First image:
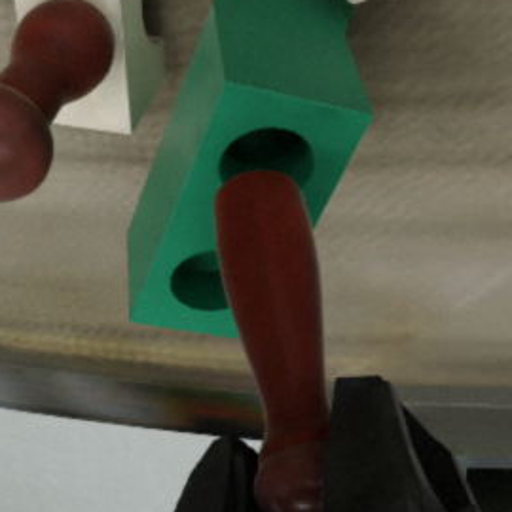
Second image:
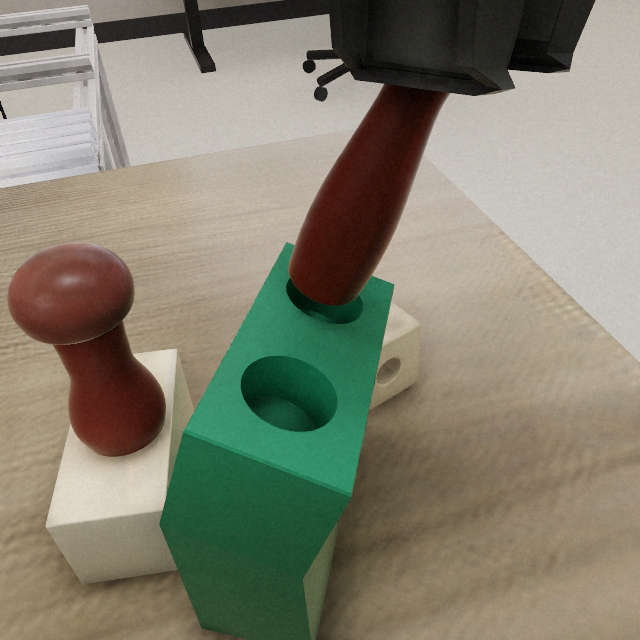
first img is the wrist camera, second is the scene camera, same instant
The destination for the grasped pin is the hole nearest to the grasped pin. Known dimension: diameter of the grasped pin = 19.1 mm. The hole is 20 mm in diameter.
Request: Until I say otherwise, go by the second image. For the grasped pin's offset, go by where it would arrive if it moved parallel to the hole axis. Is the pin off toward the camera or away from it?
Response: toward
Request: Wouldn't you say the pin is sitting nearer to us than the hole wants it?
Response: Yes
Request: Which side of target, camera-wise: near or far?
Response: Near.
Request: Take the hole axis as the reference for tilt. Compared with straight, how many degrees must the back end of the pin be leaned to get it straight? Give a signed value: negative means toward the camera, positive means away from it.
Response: +6.1°
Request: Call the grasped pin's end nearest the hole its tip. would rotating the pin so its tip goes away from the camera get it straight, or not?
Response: no
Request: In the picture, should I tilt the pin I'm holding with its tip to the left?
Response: No
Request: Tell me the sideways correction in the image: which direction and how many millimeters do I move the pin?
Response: Right, 2 mm
